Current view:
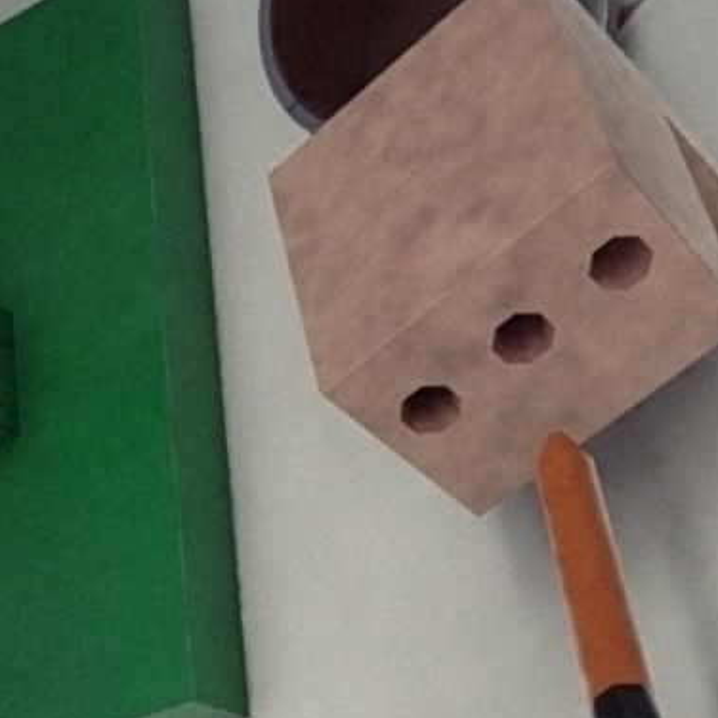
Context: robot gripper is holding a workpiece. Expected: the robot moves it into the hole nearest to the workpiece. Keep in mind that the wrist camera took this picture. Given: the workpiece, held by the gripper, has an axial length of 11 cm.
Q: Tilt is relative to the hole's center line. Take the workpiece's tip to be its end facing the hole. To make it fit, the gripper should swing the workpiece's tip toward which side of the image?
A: Left
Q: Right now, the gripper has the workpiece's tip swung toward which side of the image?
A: Right
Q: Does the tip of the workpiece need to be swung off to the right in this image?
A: No.
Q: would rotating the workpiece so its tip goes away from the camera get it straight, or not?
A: no
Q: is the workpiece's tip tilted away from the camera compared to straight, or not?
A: yes
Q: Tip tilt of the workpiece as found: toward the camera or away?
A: As found, the tip is tilted 10° away from the camera.
